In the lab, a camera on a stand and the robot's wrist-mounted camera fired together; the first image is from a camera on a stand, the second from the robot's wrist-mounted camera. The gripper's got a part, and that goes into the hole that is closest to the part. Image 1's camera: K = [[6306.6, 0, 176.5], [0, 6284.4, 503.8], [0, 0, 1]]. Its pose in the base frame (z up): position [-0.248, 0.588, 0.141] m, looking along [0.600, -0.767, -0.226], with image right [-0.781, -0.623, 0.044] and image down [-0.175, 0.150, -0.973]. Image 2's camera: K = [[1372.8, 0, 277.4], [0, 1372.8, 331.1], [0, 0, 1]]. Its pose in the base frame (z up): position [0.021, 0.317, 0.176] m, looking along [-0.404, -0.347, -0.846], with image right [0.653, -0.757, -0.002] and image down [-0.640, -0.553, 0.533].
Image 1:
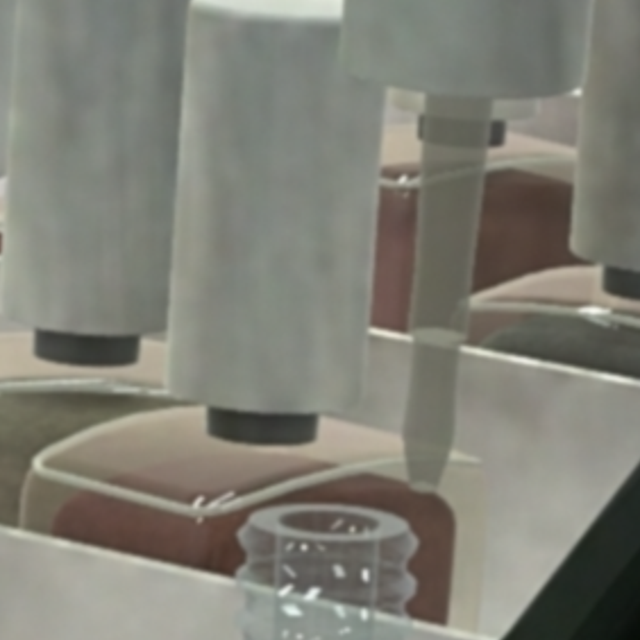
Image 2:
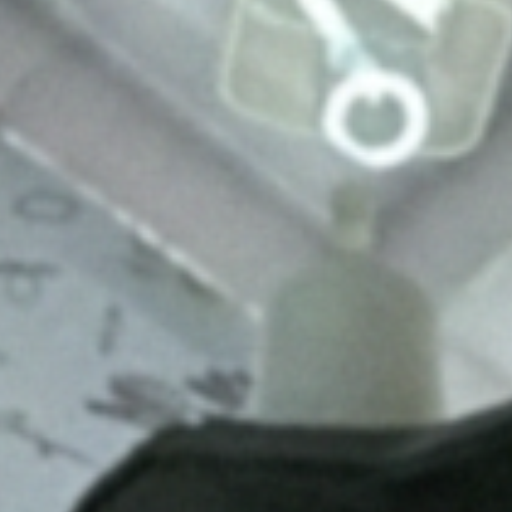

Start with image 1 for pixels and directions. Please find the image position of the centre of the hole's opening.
[328, 522]
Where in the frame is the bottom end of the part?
[423, 487]
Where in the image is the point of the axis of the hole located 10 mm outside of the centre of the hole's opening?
[336, 369]
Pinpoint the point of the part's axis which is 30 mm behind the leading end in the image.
[466, 25]
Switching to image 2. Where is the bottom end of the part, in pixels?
[353, 185]
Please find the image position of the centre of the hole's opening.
[375, 120]
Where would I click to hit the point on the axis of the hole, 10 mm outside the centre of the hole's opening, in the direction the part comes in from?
[381, 163]
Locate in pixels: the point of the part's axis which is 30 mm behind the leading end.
[349, 358]
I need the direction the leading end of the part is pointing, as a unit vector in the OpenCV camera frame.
[0.06, -0.56, 0.83]
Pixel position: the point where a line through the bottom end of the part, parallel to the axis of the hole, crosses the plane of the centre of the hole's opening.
[352, 172]
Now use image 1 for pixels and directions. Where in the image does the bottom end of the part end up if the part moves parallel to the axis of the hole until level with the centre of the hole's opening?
[420, 533]
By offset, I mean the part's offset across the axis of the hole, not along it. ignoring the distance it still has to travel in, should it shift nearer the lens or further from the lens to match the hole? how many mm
further from the lens, 1.7 mm
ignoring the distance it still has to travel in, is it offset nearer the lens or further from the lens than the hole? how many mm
nearer the lens, 1.7 mm
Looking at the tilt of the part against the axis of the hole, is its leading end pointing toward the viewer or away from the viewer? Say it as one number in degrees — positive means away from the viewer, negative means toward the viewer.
3
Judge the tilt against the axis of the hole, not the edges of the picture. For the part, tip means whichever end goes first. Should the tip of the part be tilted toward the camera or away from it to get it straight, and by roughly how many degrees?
Toward the camera, 3°
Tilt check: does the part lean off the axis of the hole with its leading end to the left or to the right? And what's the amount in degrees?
left, 2°
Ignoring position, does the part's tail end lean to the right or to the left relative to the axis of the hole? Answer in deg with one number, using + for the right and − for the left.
2
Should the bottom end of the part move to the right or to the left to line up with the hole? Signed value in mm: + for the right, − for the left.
-5.9
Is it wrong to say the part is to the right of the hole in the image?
No
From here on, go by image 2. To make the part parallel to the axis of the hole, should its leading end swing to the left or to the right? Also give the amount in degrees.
left, 3°
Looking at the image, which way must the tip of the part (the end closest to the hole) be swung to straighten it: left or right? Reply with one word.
left
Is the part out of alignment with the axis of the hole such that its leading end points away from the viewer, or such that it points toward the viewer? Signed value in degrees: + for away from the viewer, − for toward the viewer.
-1
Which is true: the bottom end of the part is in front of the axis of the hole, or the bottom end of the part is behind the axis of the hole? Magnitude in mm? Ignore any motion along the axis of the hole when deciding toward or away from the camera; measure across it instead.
behind, 5.4 mm
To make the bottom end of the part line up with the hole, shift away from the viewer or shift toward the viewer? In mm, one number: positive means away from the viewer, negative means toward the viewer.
-5.4
